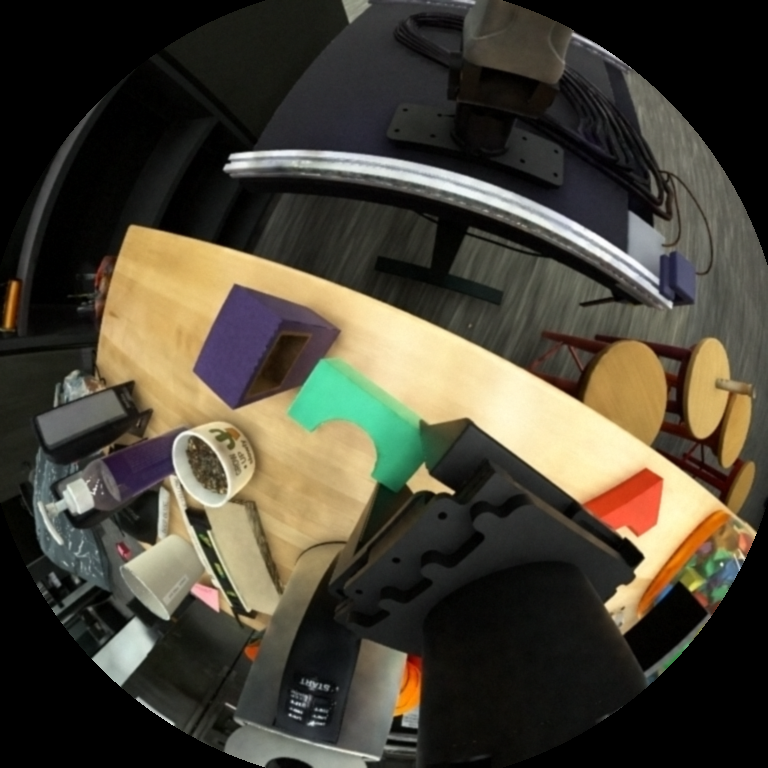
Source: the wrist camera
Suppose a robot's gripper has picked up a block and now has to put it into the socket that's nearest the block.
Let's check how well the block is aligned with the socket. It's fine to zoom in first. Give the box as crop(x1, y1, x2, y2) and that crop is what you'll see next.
crop(190, 240, 470, 520)
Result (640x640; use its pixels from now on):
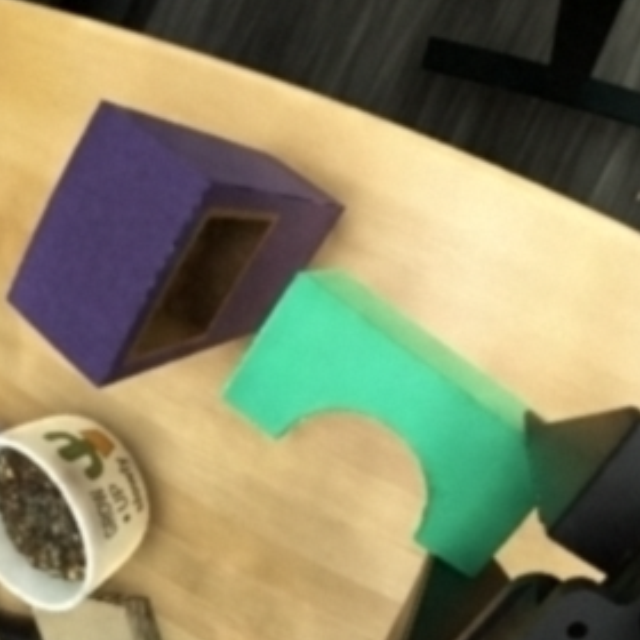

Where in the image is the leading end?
[283, 327]

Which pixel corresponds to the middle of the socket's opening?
[206, 283]

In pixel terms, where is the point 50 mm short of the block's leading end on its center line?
[441, 444]

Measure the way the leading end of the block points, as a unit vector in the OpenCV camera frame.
[-0.81, -0.59, 0.02]

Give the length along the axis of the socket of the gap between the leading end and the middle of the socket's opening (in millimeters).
25.6 mm

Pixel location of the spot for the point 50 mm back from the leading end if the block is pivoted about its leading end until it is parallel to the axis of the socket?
[441, 443]

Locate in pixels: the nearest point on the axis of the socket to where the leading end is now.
[278, 339]

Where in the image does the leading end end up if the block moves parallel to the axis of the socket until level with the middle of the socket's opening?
[210, 270]

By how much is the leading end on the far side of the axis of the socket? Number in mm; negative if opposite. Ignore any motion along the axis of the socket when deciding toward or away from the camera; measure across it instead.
-3.4

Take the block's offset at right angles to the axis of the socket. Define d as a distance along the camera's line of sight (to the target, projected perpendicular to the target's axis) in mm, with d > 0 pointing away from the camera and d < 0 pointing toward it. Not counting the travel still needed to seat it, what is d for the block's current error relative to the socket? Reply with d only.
-3.4

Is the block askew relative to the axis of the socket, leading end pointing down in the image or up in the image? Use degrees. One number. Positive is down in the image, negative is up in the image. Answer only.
0

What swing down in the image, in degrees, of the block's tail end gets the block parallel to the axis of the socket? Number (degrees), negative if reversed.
0

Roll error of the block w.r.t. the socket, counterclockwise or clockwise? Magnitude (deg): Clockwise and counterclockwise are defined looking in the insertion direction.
Clockwise, 1°

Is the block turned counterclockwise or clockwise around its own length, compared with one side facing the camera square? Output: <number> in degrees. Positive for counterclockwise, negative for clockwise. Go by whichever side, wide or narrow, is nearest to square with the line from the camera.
+17

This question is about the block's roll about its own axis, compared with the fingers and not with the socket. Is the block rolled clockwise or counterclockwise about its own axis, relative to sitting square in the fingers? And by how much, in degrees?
Clockwise, 1°

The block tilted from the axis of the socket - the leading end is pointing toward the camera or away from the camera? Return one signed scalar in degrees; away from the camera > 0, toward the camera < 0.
0
